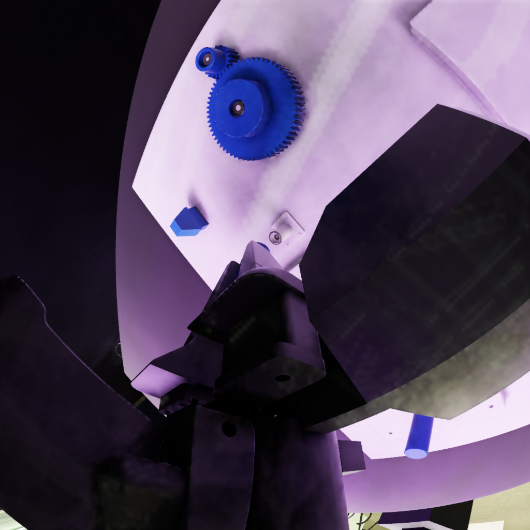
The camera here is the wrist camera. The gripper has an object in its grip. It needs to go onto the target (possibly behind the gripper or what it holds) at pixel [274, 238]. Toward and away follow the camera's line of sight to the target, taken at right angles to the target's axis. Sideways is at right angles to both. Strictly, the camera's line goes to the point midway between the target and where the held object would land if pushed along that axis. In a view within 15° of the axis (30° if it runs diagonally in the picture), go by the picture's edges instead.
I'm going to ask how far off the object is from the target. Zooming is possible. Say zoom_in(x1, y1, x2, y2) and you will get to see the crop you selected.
zoom_in(200, 200, 300, 300)
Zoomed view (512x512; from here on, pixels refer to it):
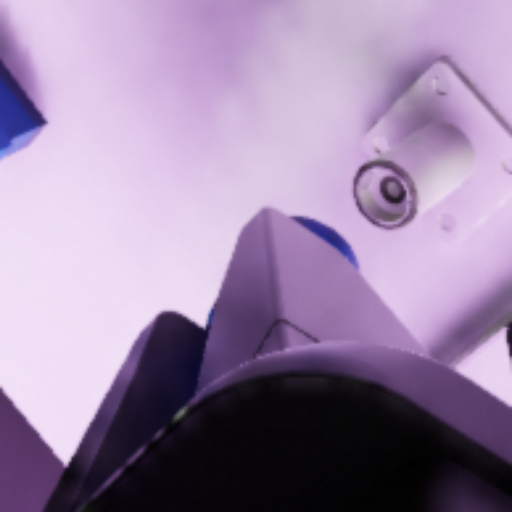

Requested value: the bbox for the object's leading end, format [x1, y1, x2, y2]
[232, 213, 361, 330]

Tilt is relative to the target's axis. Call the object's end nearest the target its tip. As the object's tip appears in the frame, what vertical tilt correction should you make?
Tip tilted down

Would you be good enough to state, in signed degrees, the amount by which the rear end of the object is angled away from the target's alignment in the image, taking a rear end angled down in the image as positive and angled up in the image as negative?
+14.9°

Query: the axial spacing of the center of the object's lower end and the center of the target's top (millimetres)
10.4

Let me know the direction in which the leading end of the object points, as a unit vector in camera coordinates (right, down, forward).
[0.15, -0.48, 0.86]

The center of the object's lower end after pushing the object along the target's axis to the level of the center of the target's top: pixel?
(344, 239)

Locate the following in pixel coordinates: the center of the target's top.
(383, 196)

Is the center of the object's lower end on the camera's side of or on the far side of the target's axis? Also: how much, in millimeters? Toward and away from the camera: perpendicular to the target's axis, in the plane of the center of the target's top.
8.1 mm to the far side

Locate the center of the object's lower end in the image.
(296, 273)

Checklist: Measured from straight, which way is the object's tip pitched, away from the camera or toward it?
The tip is pitched 17.1° away from the camera.

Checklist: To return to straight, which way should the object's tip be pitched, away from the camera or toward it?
The tip should be pitched 17.1° toward the camera.

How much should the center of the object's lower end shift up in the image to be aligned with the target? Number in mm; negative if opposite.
1.5

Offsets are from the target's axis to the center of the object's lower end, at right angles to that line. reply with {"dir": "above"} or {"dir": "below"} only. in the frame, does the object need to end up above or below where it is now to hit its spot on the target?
{"dir": "above"}

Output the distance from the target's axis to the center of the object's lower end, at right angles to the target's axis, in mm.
8.2

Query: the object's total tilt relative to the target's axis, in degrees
22.6
